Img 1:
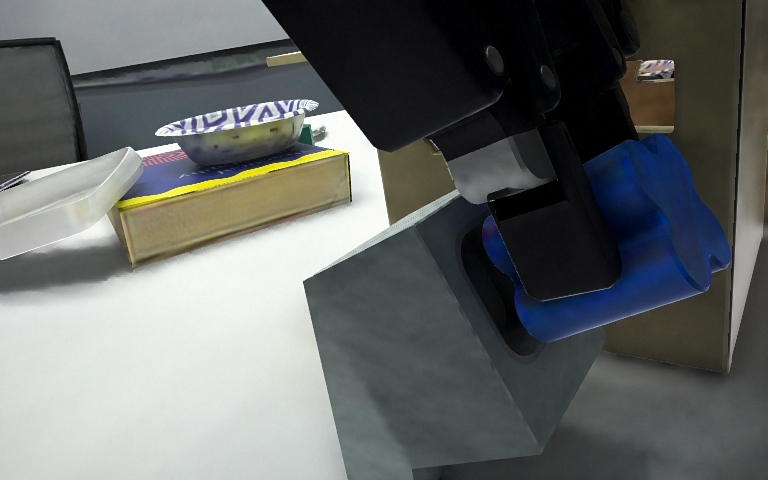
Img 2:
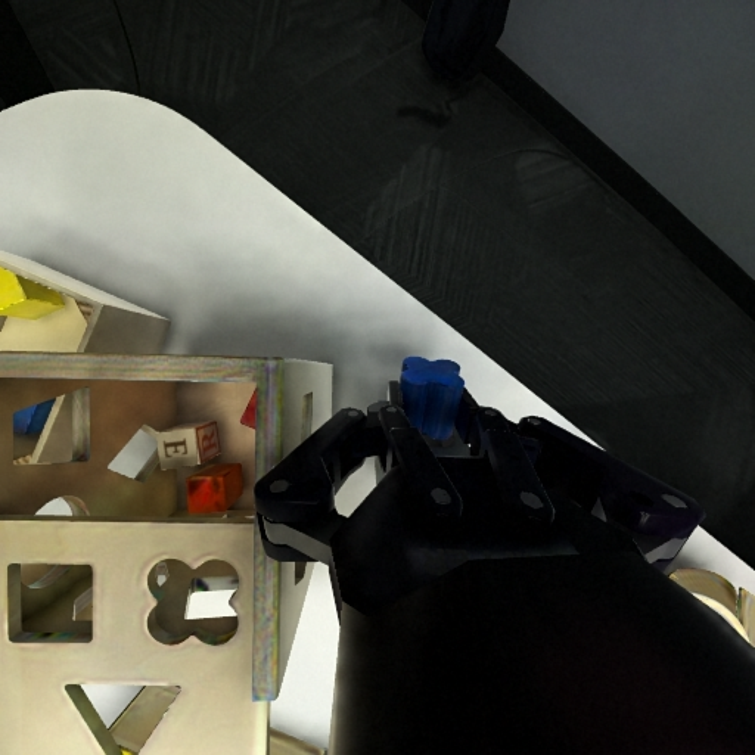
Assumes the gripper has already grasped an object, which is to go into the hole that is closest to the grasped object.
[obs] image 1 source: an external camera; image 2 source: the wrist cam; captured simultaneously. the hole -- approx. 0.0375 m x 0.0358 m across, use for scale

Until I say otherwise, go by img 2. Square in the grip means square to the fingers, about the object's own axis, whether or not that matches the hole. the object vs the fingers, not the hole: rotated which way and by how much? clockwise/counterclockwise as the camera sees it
clockwise, 7°
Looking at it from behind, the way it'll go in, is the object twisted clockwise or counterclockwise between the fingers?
clockwise
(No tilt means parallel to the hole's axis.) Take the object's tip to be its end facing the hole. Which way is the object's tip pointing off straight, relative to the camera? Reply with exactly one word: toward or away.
away
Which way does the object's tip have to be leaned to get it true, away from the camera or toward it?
Toward
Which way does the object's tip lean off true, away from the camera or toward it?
Away
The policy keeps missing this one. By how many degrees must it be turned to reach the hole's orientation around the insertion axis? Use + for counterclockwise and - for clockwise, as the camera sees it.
10°
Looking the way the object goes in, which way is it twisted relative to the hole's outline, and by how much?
Clockwise, 10°
